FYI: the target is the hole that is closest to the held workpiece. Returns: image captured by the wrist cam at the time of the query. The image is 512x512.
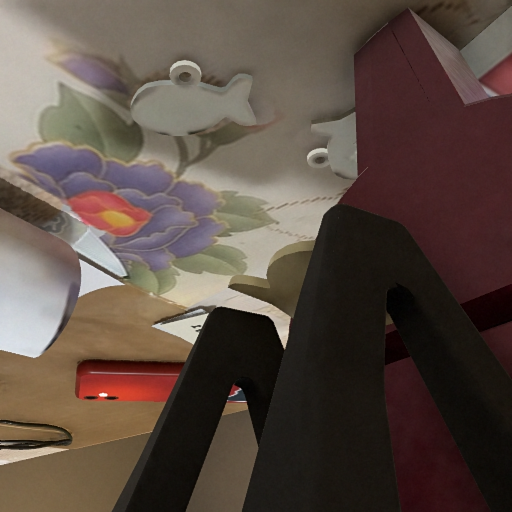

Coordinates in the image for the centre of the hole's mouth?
(449, 325)
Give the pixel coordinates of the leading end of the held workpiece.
(388, 320)
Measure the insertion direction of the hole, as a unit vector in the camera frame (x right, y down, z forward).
[0.78, 0.26, 0.57]
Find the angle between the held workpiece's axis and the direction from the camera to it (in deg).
54°
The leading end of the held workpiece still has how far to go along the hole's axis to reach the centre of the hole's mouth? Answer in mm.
11.3 mm
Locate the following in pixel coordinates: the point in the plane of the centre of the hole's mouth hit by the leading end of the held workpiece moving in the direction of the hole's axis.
(422, 330)
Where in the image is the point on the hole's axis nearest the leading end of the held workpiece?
(416, 314)
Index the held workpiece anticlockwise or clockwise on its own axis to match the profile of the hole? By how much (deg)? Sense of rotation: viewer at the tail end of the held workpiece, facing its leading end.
anticlockwise, 14°
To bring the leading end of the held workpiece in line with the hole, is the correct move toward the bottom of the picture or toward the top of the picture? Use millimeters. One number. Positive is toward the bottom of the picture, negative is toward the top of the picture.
-2.8
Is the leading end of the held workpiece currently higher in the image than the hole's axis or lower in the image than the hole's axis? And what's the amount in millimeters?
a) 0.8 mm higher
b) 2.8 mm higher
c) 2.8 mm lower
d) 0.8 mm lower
c
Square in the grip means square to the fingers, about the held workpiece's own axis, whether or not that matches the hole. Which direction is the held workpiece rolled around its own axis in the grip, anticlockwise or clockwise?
clockwise
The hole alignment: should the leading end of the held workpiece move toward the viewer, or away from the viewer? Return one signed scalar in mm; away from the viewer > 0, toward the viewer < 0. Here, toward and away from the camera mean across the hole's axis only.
-6.1
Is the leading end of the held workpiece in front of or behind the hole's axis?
behind
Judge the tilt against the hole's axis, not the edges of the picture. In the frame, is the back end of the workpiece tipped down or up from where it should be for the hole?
up
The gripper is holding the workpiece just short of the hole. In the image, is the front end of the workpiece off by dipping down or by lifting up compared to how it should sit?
down
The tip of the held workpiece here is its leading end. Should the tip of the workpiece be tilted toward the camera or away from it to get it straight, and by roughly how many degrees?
Away from the camera, 13°
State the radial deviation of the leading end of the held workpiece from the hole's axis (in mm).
6.7 mm
